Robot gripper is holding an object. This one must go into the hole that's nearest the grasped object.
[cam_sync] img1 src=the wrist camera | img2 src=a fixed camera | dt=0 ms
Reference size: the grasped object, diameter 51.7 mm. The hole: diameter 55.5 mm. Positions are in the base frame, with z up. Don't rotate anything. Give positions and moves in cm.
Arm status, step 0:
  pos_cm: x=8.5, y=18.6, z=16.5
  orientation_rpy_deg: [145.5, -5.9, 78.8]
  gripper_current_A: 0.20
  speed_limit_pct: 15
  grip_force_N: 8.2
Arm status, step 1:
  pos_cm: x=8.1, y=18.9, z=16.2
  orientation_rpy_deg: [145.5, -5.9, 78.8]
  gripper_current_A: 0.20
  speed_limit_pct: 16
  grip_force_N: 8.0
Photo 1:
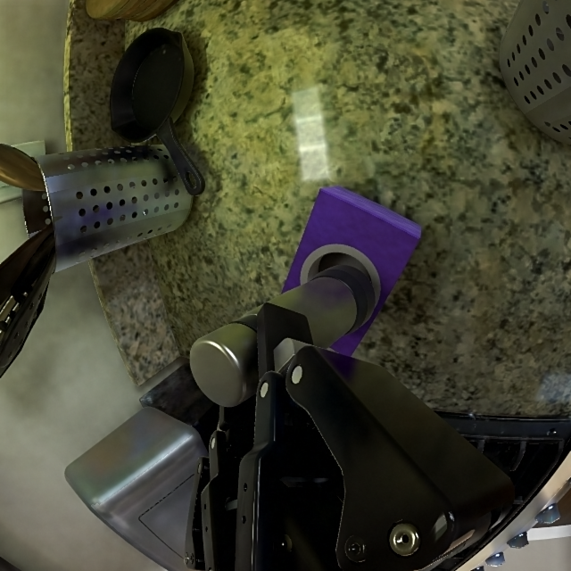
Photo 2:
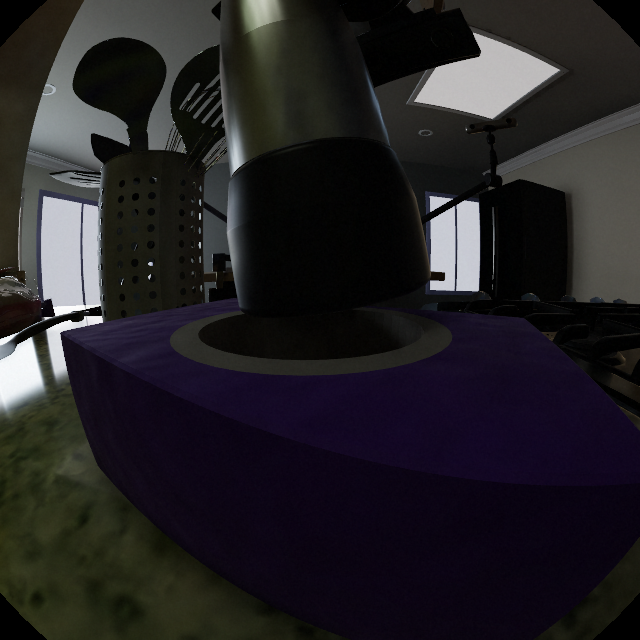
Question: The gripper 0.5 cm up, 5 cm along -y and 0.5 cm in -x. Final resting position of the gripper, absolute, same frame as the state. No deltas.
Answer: x=7.6, y=13.9, z=16.7
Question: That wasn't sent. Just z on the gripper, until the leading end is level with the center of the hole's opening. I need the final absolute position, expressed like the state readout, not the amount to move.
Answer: x=8.1, y=18.9, z=15.4
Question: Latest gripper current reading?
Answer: 0.20 A
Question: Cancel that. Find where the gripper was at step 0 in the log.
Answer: x=8.5, y=18.6, z=16.5
